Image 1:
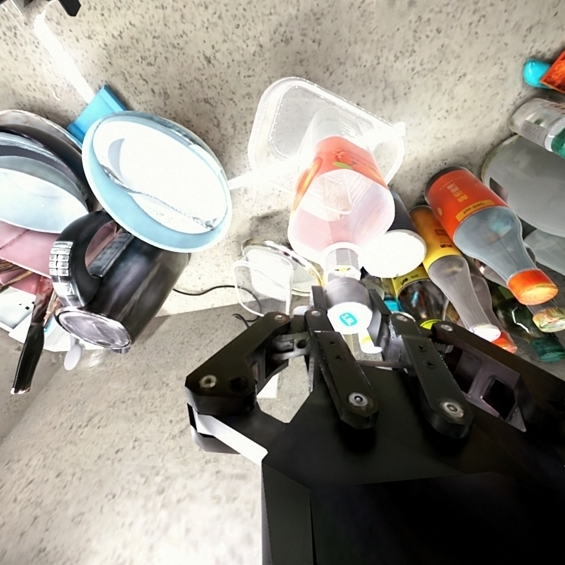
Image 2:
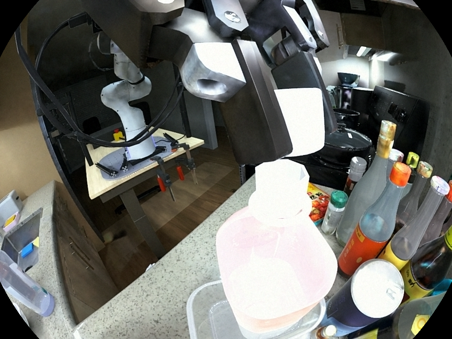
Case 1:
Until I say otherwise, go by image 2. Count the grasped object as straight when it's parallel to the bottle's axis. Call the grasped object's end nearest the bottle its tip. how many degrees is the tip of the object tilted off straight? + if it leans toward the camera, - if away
+5°

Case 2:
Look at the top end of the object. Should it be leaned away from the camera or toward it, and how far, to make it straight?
Toward the camera, 5 degrees

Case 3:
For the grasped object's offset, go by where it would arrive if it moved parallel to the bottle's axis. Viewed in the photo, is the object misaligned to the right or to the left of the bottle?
Right

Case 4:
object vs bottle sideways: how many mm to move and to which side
1.6 mm, left

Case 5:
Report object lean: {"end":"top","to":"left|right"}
{"end":"top","to":"left"}
